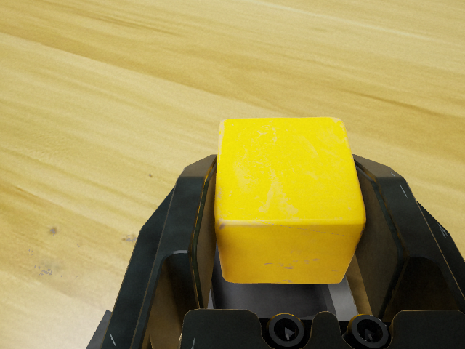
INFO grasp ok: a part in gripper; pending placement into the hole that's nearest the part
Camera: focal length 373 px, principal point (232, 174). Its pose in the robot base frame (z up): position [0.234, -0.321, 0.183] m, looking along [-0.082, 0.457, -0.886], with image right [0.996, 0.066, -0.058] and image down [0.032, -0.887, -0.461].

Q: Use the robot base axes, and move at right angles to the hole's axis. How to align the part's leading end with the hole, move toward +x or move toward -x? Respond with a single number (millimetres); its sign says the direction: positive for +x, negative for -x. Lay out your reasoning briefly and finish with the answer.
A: Move to the right ≈ -6.7 mm, along [1.00, 0.07, 0.00]
Move toward the bottom of the picture ≈ 7.3 mm, along [0.07, -1.00, 0.00]
x: -6.7 × 1.0 + 7.3 × 0.07 = -6.2 mm
=> -6.2

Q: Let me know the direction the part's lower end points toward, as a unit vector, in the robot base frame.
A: [0.00, -0.20, -0.98]

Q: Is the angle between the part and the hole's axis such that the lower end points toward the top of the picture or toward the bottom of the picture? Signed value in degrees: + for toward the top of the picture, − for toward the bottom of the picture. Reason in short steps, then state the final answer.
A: Lower end at (278, 232)
30 mm back along its center line: (283, 184)
If it were straight, that would be at (283, 200)
The difference has a component of 17.5 px toward the top of the picture
At about 2.98 px/mm, that's 17.5 / 2.98 = 5.9 mm
Its rear end leans asin(5.9 / 30) = 11° that way, so its lower end points toward the bottom of the picture
=> -11

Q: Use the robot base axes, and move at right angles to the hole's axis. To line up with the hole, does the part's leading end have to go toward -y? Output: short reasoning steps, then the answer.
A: Move to the right ≈ -6.7 mm, along [1.00, 0.07, 0.00]
Move toward the bottom of the picture ≈ 7.3 mm, along [0.07, -1.00, 0.00]
y: -6.7 × 0.07 + 7.3 × -1.0 = -7.8 mm
=> yes

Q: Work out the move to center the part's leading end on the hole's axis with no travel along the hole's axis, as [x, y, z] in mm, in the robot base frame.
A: [-6.2, -7.7, 0.0]

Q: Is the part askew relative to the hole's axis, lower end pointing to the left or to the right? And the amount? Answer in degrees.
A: left, 1°

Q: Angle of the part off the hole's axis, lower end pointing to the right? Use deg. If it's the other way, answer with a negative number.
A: -1

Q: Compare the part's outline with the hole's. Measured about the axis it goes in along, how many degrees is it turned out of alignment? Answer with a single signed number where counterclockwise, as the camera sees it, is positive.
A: -11 degrees

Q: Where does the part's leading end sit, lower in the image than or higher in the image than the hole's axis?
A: higher

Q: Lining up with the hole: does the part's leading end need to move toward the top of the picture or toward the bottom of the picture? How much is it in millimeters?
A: down, 7.3 mm

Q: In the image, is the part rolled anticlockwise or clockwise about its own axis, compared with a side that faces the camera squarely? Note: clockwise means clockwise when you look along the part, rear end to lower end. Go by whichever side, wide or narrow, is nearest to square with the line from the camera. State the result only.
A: anticlockwise

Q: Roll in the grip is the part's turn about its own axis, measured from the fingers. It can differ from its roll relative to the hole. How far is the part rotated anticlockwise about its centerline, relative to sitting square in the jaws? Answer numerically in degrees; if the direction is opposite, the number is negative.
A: +1

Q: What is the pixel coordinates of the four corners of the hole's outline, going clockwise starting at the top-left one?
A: (200, 229), (297, 209), (328, 311), (217, 335)

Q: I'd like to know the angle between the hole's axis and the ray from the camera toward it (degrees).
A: 13°

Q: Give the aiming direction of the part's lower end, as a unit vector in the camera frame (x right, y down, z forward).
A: [0.05, 0.63, 0.78]

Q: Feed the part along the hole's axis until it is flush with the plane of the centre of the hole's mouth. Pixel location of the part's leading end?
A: (275, 250)
